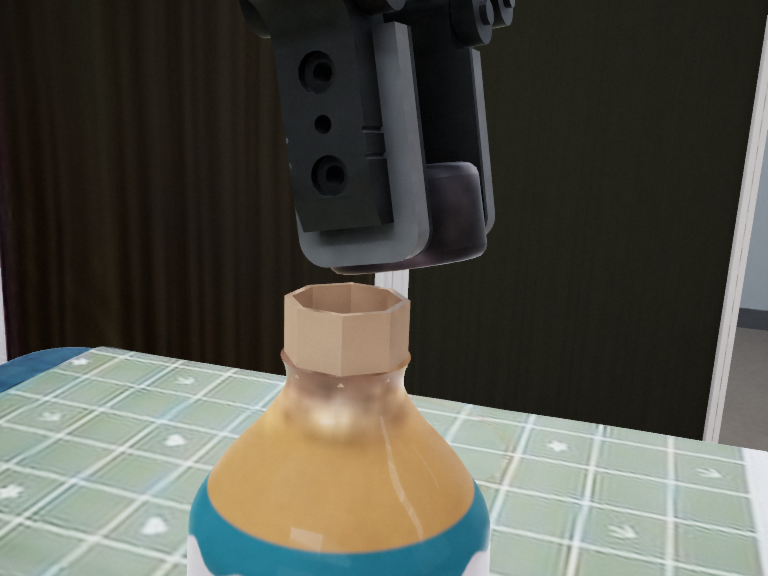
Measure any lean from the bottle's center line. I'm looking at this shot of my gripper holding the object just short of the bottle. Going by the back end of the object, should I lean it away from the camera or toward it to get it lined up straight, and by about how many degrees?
Toward the camera, 10°

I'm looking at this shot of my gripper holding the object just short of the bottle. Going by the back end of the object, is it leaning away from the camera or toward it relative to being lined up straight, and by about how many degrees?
Away from the camera, 10°

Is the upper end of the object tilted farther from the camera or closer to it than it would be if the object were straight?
farther

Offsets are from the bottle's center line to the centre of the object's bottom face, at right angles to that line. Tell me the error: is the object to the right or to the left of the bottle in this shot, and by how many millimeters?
To the right, 11.7 millimeters

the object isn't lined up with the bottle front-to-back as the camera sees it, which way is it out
forward, toward the camera

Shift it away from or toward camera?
Away

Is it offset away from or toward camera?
Toward

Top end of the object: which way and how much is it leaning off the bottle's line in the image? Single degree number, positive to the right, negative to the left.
-10°

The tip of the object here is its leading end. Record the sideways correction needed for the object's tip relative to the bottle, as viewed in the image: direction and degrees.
Left, 10°

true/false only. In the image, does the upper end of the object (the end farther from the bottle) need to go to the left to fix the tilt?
false
